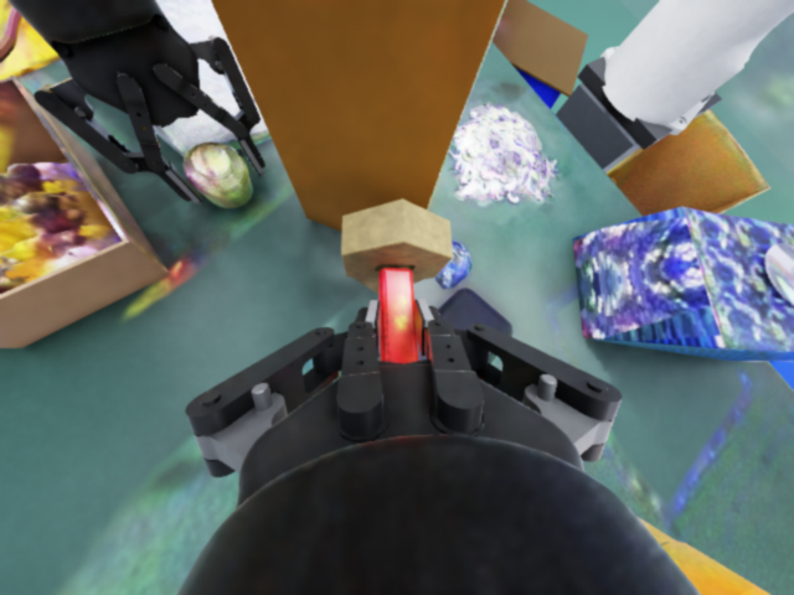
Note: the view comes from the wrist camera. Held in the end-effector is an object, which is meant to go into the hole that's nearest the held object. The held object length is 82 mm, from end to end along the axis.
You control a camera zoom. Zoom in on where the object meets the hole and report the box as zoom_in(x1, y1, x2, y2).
zoom_in(330, 220, 490, 380)
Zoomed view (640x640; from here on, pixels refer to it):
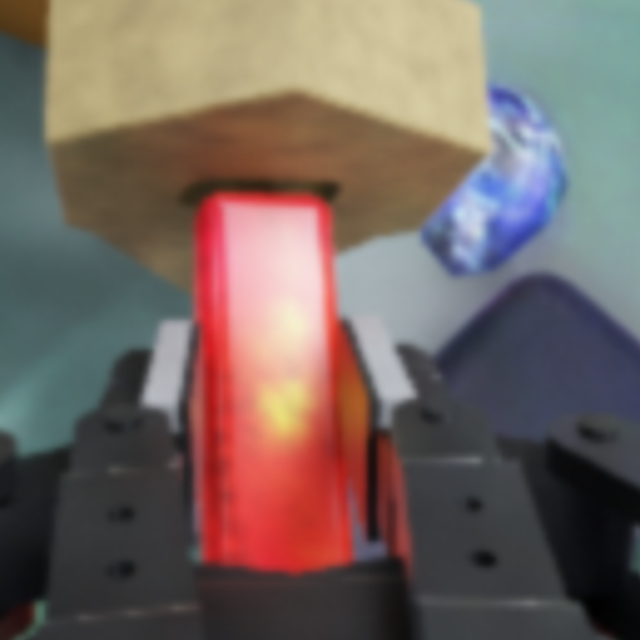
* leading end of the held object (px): [261, 198]
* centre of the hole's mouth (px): [259, 194]
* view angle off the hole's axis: 70 degrees
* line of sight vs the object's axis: 69 degrees
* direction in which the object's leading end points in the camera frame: [-0.04, -0.97, 0.25]
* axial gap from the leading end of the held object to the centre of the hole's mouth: 2.5 mm
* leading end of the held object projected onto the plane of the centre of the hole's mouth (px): [260, 185]
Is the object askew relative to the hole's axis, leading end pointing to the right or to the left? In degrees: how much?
1 degree left
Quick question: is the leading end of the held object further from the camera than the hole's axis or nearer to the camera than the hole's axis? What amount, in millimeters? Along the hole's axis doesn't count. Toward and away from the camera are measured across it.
Unclear from this view: somewhere between 7.0 mm nearer and 5.0 mm further. I'd look again from closer, or from another side.
